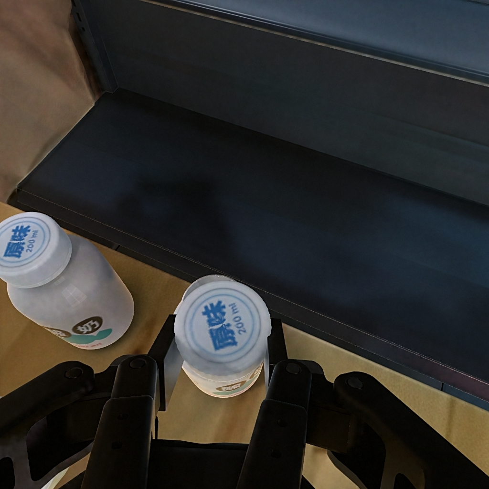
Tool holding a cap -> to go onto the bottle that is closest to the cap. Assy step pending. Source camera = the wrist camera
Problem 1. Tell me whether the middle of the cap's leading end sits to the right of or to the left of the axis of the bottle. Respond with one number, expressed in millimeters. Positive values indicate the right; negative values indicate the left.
+2

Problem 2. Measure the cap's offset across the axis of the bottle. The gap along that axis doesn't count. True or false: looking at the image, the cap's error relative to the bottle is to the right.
True

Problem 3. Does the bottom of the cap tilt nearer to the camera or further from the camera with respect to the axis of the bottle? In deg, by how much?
0°

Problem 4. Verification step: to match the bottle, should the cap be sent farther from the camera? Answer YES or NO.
YES
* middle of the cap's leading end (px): x=224, y=335
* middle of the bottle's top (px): x=214, y=305
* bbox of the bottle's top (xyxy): [180, 274, 248, 339]
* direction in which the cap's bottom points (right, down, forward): [0.01, 0.49, 0.87]
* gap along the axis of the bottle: 10 mm
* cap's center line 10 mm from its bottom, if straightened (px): x=223, y=328
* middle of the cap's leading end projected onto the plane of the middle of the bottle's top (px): x=225, y=341
